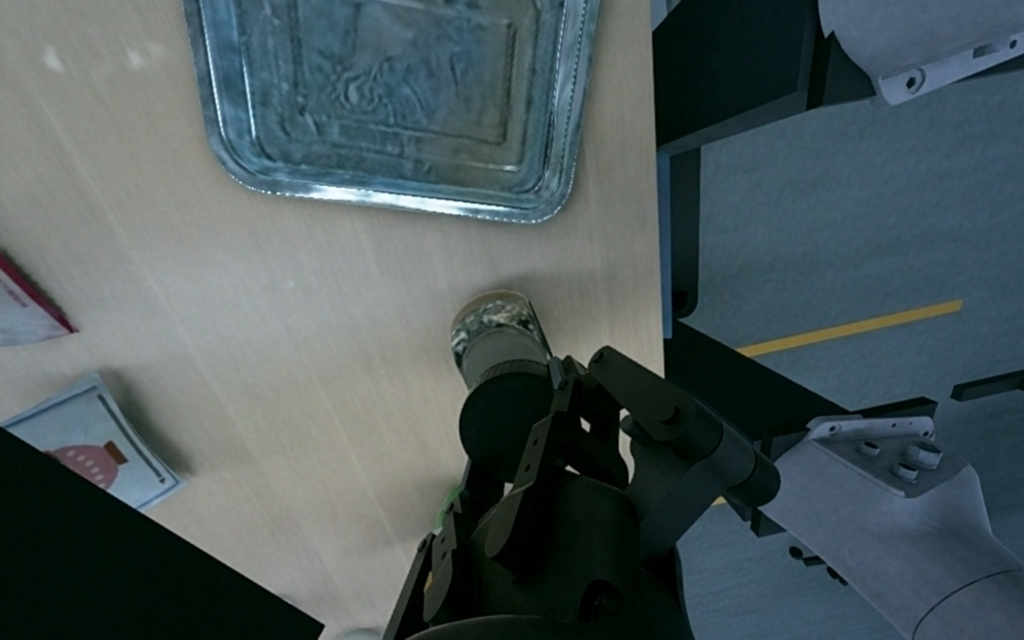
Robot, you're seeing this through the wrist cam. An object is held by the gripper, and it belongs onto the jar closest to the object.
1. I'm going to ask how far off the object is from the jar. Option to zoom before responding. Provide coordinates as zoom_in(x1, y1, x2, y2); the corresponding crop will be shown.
zoom_in(430, 280, 650, 500)
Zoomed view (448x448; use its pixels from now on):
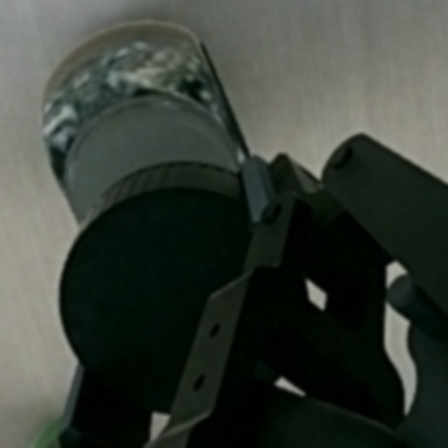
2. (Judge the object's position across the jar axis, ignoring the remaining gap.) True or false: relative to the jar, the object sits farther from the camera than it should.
True
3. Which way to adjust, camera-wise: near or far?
Near.
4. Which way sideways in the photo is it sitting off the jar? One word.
right
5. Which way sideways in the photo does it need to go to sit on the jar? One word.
left
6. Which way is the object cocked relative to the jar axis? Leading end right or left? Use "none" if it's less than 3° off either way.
Right
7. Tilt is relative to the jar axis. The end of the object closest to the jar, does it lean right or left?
It leans right.
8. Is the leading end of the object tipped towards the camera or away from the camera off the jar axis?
Away
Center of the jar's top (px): [155, 198]
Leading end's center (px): [186, 268]
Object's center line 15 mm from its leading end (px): [183, 297]
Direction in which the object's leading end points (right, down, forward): [0.07, -0.19, 0.98]
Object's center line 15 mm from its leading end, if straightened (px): [193, 304]
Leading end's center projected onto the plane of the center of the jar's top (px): [173, 203]
